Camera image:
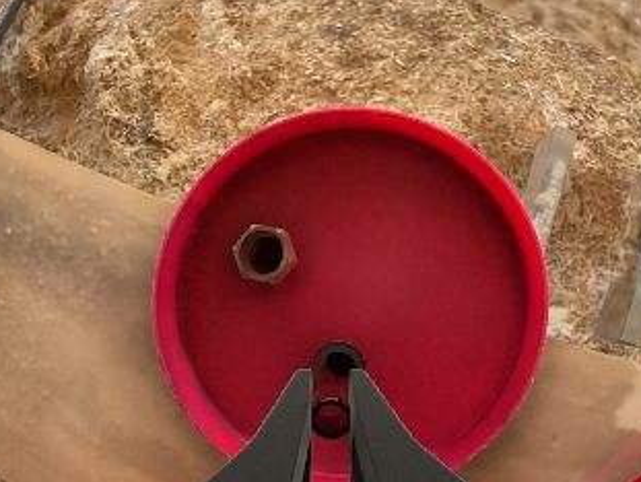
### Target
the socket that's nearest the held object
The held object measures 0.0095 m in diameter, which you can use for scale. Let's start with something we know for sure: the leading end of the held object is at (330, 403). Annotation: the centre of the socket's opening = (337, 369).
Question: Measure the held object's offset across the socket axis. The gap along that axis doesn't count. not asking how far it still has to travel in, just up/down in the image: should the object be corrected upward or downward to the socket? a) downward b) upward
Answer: b
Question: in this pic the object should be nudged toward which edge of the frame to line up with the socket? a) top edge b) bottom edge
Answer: a
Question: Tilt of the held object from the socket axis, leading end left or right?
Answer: left
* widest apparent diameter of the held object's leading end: 39 px
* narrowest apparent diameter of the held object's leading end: 37 px
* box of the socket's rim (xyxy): [319, 351, 356, 387]
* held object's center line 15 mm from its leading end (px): (331, 419)
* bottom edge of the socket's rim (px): (337, 387)
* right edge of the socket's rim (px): (356, 369)
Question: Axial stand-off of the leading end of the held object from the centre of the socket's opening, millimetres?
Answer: Hard to tell from nearly end-on: roughly 7 to 22 mm. A side view would help.
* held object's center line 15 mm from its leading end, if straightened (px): (324, 418)
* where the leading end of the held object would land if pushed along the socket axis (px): (336, 390)
